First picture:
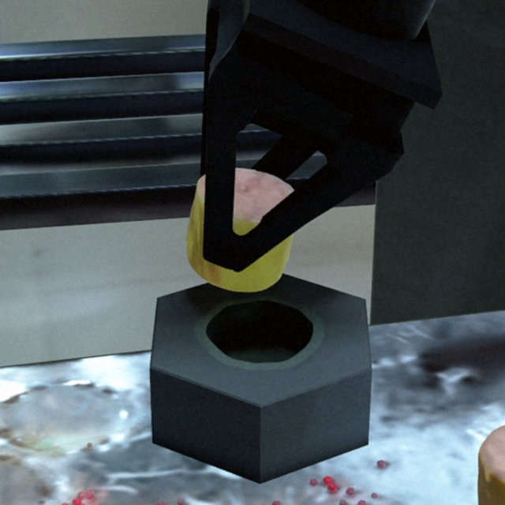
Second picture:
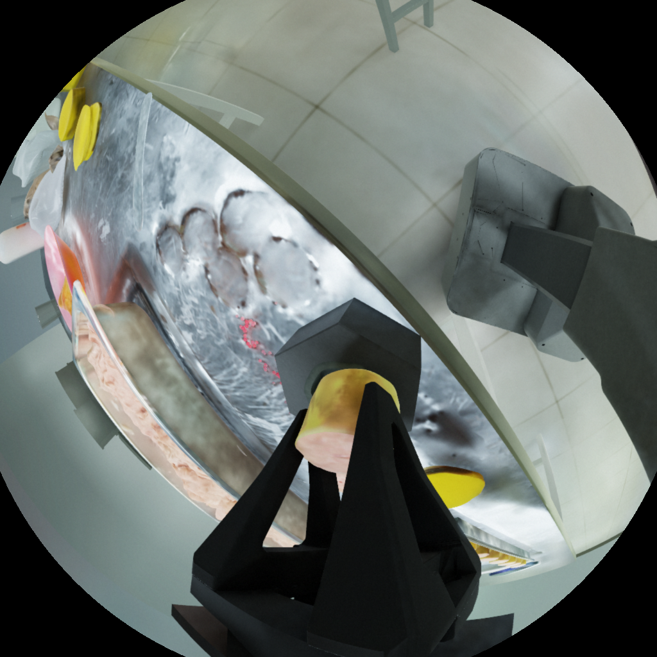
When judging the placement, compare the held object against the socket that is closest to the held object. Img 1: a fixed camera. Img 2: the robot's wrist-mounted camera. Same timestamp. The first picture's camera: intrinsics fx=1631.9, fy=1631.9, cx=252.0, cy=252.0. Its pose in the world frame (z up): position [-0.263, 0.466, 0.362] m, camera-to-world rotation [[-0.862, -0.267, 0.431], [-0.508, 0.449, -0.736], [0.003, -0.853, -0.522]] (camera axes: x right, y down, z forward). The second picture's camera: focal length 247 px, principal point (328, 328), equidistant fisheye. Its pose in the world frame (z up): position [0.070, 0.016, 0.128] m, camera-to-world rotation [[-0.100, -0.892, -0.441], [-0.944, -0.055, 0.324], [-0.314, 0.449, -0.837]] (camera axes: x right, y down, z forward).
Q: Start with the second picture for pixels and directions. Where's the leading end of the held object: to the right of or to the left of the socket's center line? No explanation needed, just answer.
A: Right
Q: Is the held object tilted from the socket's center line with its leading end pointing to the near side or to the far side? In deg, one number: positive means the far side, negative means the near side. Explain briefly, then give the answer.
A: If it were straight, the held object would be seen about 44° from end-on
It's seen about 50° from end-on
Its rear end leans 50 - 44 = 6° to the far side, so its leading end points to the near side
Answer: -6
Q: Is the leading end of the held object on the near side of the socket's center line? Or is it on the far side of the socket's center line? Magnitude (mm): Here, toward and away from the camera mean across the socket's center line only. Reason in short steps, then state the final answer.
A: The second picture: leading end at (356, 393), socket at (344, 397)
The first picture: leading end at (234, 269), socket at (261, 331)
Let g be the gap along the axis, d the offset away from the second picture's camera, and s the offset to the right in the second picture
s ≈ 5.0 mm
In the second picture it looks -3.6 mm out along the axis: 0.71 g + 0.7 d - 0.02 s = -3.6
In the first picture it looks 22.4 mm out along the axis: 0.83 g - 0.42 d + 0.38 s = 22.4
Solving: g = 14.6 mm, d = -19.9 mm
Answer: 19.9 mm to the near side
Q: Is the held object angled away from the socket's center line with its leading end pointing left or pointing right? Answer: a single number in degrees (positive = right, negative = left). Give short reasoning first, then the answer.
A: Leading end at (356, 393)
30 mm back along its center line: (346, 453)
If it were straight, that would be at (337, 446)
The difference has a component of 11.2 px right
At about 2.74 px/mm, that's 11.2 / 2.74 = 4.1 mm
Its rear end leans asin(4.1 / 30) = 8° that way, so its leading end points left
Answer: -8
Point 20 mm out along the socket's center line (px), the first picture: (261, 284)
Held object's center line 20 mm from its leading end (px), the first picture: (243, 221)
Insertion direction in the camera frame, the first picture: [0.00, 0.85, 0.52]
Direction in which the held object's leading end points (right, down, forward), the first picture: [-0.17, 0.85, 0.50]
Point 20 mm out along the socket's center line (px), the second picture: (333, 424)
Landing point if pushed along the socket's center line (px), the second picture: (363, 373)
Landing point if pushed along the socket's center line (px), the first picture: (234, 303)
